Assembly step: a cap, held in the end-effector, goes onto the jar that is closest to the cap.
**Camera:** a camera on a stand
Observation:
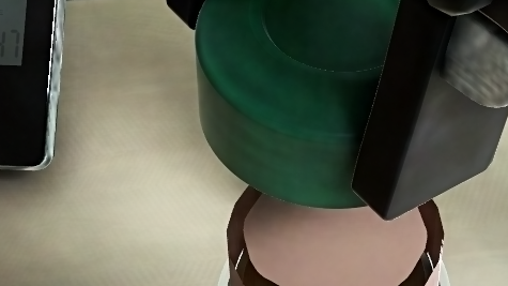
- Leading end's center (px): (331,106)
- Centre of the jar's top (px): (335,228)
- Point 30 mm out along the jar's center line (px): (337,103)
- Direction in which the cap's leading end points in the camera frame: [-0.12, 0.75, 0.65]
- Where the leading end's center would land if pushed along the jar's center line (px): (330,204)
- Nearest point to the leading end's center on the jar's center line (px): (337,130)

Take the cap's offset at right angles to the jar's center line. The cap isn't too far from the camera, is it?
Yes, it is.

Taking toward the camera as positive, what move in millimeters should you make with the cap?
5 mm

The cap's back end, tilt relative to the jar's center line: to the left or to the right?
Right

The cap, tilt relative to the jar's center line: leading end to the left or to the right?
Left

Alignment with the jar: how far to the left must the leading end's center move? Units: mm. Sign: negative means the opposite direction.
-1

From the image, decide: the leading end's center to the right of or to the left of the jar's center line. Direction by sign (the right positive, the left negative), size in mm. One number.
-1

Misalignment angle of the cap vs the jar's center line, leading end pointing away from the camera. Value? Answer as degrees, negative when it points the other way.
0
